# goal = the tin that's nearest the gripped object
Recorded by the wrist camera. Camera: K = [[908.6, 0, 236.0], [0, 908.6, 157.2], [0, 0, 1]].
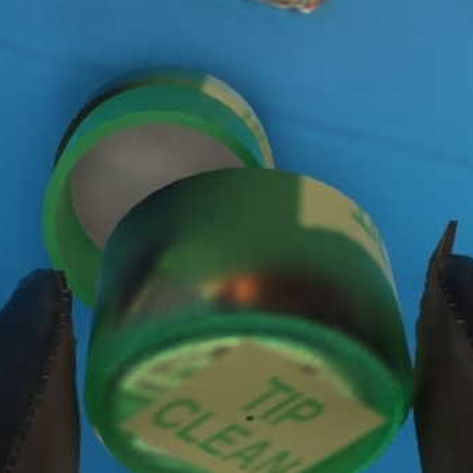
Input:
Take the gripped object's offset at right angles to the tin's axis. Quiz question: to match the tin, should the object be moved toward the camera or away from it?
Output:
Toward it
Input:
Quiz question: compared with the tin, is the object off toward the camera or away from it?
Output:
Away from it
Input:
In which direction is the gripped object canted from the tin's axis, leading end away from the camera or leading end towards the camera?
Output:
towards
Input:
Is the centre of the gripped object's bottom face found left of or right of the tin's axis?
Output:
right
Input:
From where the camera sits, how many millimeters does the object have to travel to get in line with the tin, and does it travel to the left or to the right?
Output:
9.0 mm, to the left
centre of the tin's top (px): (159, 224)
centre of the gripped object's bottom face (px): (244, 283)
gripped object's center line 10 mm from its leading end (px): (247, 357)
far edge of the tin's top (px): (161, 331)
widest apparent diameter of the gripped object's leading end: 290 px
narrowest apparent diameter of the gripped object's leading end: 211 px
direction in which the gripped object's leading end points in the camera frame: [-0.02, -0.59, 0.81]
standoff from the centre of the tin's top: 9.6 mm
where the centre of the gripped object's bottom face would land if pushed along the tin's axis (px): (240, 248)
